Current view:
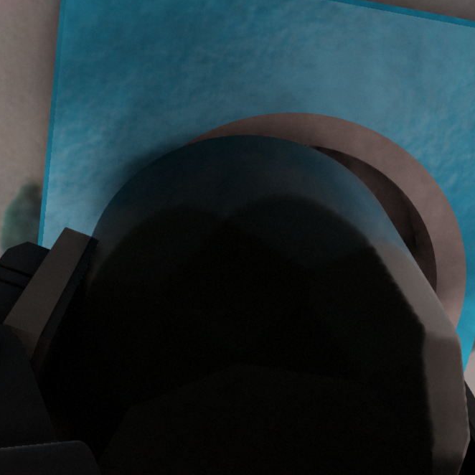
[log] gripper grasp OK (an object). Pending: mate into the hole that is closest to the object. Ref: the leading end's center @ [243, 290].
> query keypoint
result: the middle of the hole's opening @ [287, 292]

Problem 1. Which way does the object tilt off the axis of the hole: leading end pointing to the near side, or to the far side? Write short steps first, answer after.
If it were straight, the object would be seen about 25° from end-on
It's seen about 27° from end-on
Its back end leans 27 - 25 = 2° to the far side, so its leading end points to the near side
Answer: near side
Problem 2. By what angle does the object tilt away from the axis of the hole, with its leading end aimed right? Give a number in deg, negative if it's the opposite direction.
1
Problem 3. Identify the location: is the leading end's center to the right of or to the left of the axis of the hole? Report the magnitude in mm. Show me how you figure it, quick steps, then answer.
Leading end at [243, 290], hole at [287, 292]
Gap along the axis ≈ 8.8 mm
Pushed straight in, it lands at [242, 276]
Its miss has a component of 40.9 px left
Scale that way ≈ 3.92 px/mm
Offset = 40.9 / 3.92 = 10.4 mm
Answer: left, 10.4 mm
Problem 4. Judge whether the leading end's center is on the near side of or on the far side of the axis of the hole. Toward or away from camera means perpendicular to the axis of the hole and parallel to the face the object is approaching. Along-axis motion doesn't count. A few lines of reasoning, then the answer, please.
Leading end at [243, 290], hole at [287, 292]
Gap along the axis ≈ 8.8 mm
Pushed straight in, it lands at [242, 276]
Its miss has a component of 24.6 px to the near side
Scale that way ≈ 3.61 px/mm
Offset = 24.6 / 3.61 = 6.8 mm
Answer: near side
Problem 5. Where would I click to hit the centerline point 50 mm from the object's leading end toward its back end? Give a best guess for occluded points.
[254, 432]
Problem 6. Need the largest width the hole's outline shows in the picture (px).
302 px
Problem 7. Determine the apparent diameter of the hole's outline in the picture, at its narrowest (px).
275 px
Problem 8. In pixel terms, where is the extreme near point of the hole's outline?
[260, 147]
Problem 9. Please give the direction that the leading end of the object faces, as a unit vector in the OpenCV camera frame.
[-0.02, -0.32, 0.95]
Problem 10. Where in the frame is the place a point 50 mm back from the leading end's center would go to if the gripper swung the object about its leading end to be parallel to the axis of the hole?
[258, 419]
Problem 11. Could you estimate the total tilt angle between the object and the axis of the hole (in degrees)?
3°
